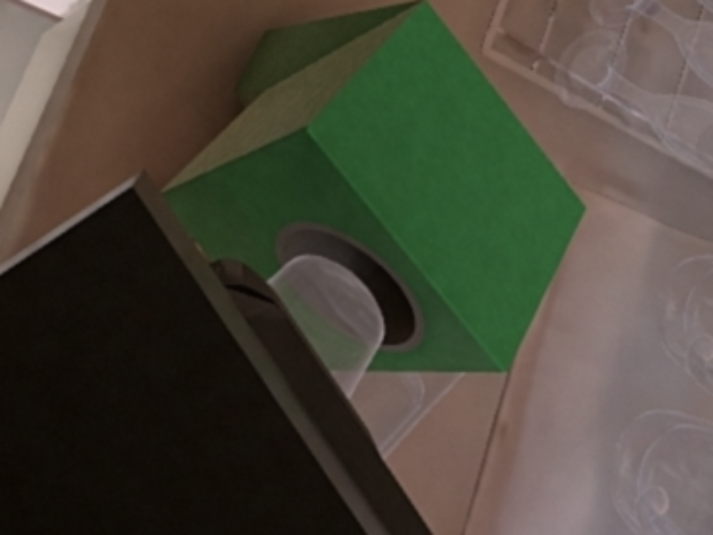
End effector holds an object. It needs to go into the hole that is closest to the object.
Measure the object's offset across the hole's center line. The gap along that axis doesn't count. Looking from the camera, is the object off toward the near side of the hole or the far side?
Far side

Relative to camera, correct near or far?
Near

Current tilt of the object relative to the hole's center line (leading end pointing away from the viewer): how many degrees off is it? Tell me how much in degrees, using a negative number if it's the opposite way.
9.7

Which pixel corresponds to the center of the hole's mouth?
x=345, y=288

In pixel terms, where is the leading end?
x=333, y=302

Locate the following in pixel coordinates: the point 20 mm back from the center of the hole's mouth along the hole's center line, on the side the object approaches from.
x=290, y=366

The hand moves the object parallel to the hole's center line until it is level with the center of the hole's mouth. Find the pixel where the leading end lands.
x=339, y=294

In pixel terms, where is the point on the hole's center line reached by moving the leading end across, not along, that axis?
x=340, y=296
